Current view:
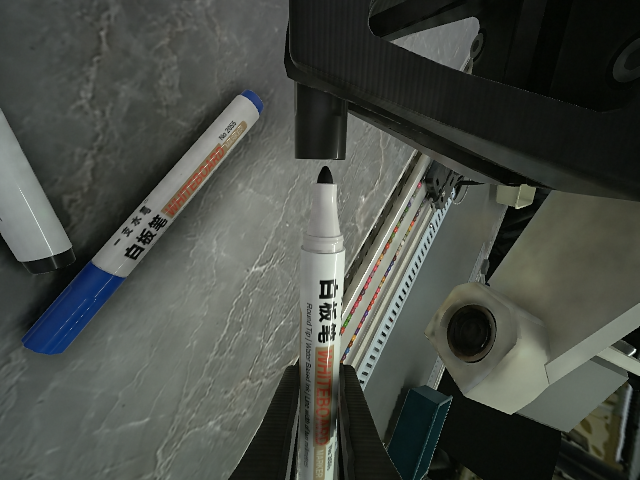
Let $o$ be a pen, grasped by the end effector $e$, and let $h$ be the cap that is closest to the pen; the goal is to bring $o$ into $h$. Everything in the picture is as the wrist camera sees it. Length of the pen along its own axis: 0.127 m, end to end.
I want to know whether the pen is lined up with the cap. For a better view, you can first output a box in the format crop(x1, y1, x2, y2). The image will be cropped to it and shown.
crop(260, 130, 370, 240)
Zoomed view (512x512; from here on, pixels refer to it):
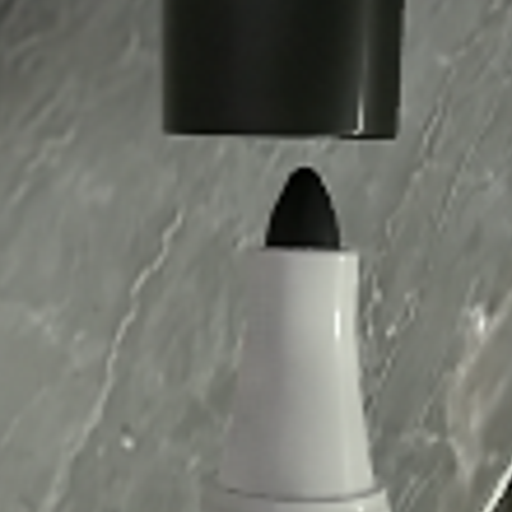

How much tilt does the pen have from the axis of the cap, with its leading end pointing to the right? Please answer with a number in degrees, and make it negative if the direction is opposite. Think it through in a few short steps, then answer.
Leading end at (305, 166)
20 mm back along its center line: (295, 489)
If it were straight, that would be at (296, 483)
The difference has a component of 1.6 px to the left
At about 15.34 px/mm, that's 1.6 / 15.34 = 0.1 mm
Its tail end leans asin(0.1 / 20) = 0° that way
So: 0

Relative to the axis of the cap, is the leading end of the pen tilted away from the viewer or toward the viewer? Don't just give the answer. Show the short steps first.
Leading end at (305, 166)
20 mm back along its center line: (295, 489)
If it were straight, that would be at (296, 483)
The difference has a component of 7.0 px toward the viewer
At about 4.59 px/mm, that's 7.0 / 4.59 = 1.5 mm
Its tail end leans asin(1.5 / 20) = 4° that way, so its leading end points away from the viewer
So: away

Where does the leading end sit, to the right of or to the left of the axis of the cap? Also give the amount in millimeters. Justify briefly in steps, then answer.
Leading end at (305, 166), cap at (279, 136)
Gap along the axis ≈ 1.6 mm
Pushed straight in, it lands at (306, 137)
Its miss has a component of 26.7 px to the right
Scale that way ≈ 16.76 px/mm
Offset = 26.7 / 16.76 = 1.6 mm
So: 1.6 mm right

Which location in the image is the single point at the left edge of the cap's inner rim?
(175, 134)

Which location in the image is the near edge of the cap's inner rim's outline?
(278, 137)

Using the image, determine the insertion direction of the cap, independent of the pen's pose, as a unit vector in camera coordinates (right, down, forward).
[0.02, -0.95, -0.32]

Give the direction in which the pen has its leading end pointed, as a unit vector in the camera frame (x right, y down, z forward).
[0.03, -0.97, -0.25]

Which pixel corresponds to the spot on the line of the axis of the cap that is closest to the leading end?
(278, 165)
